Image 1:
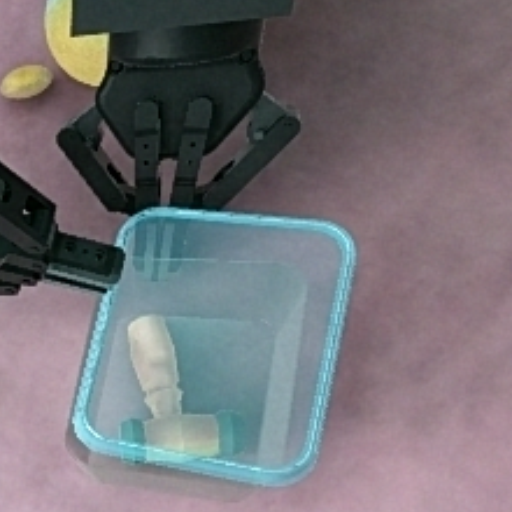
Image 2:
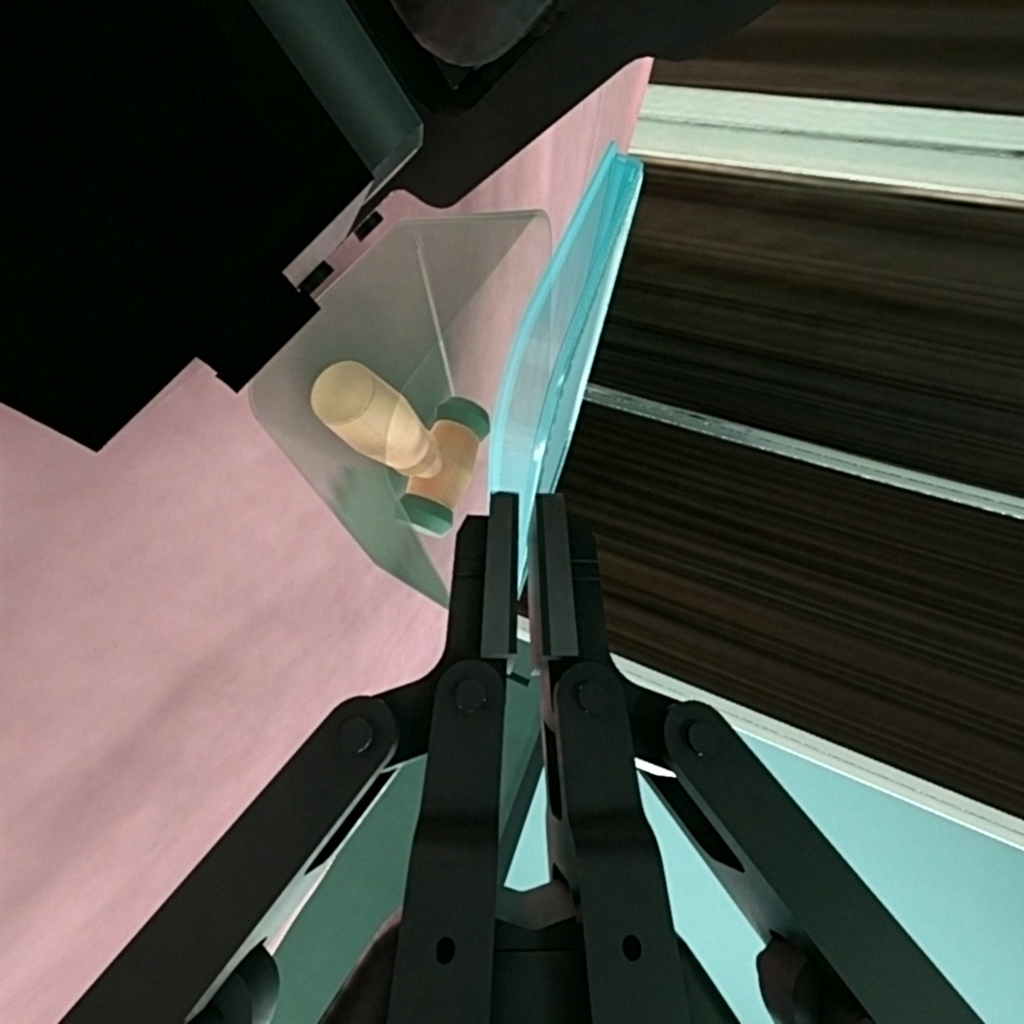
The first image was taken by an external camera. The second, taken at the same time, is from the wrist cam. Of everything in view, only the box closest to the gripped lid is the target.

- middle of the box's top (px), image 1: (183, 364)
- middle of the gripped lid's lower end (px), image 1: (209, 340)
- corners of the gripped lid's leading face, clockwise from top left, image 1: (124, 208), (361, 229), (309, 494), (65, 446)
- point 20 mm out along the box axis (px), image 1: (185, 346)
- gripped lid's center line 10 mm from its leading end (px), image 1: (212, 333)
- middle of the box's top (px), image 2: (498, 452)
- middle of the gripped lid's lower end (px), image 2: (539, 425)
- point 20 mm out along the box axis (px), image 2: (548, 467)
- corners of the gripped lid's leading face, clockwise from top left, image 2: (621, 119), (552, 438), (485, 625), (490, 377)
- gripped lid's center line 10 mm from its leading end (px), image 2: (565, 432)
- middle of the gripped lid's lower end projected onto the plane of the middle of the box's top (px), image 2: (508, 416)
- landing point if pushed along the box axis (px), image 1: (207, 351)

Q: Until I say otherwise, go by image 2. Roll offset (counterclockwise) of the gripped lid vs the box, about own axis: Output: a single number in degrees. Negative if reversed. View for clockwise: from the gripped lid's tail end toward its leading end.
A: -2

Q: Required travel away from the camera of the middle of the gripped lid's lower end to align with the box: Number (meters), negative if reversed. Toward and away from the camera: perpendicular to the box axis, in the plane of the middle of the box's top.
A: 0.0004

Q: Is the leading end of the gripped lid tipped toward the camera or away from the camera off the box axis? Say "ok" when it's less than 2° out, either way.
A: toward

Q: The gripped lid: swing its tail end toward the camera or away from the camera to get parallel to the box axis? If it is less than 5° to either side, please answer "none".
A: toward

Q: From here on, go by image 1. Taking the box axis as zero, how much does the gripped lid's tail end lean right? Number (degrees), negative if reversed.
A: 5
